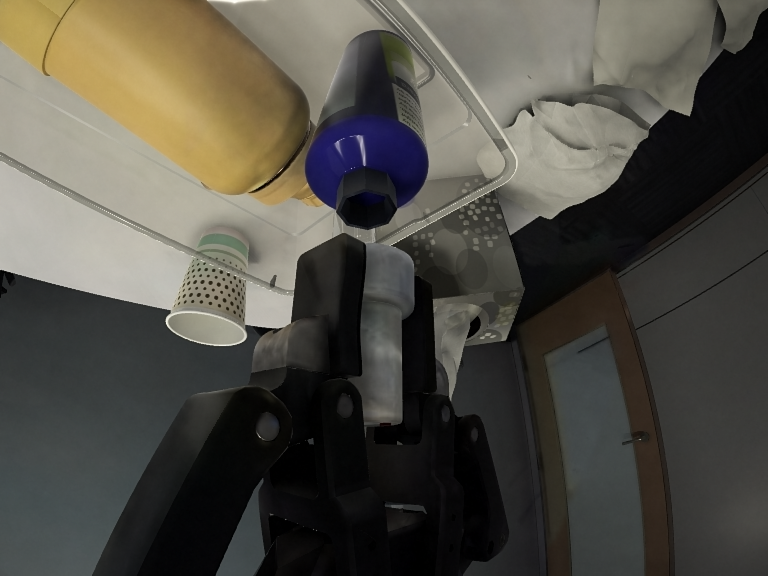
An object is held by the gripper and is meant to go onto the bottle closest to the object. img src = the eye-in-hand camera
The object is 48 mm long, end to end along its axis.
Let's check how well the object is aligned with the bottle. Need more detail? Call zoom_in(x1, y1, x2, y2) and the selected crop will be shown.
zoom_in(90, 70, 540, 520)
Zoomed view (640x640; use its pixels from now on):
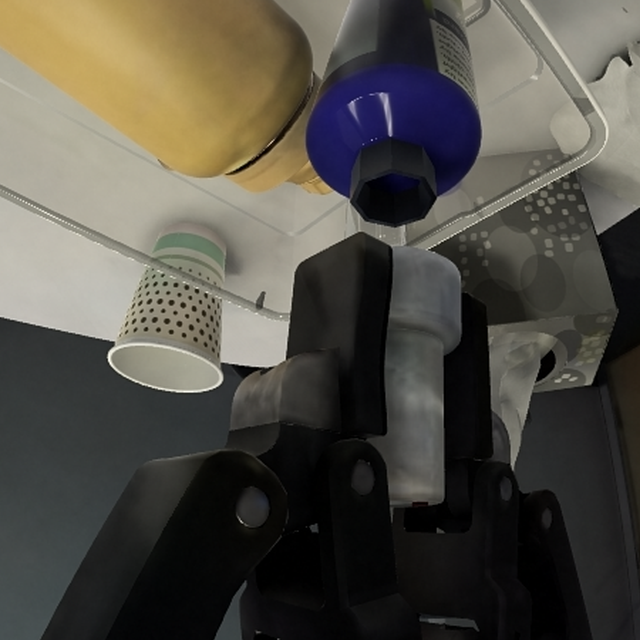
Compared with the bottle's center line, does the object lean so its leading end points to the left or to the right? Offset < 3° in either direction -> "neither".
neither
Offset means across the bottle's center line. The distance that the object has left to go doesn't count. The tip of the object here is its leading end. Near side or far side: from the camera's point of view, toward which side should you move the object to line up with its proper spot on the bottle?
Far side
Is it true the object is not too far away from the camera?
Yes
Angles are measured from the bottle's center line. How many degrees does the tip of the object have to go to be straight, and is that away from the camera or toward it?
4°, away from the camera
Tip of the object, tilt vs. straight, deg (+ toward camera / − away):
4°
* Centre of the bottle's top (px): x=393, y=200
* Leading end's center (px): x=397, y=280
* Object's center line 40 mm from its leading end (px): x=399, y=464
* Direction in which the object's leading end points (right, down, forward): [-0.03, -0.90, 0.44]
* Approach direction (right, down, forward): [-0.05, -0.86, 0.50]
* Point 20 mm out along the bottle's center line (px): x=395, y=262
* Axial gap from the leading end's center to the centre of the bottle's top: 2.9 cm
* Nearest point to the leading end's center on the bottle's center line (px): x=396, y=292
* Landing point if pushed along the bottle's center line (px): x=394, y=186
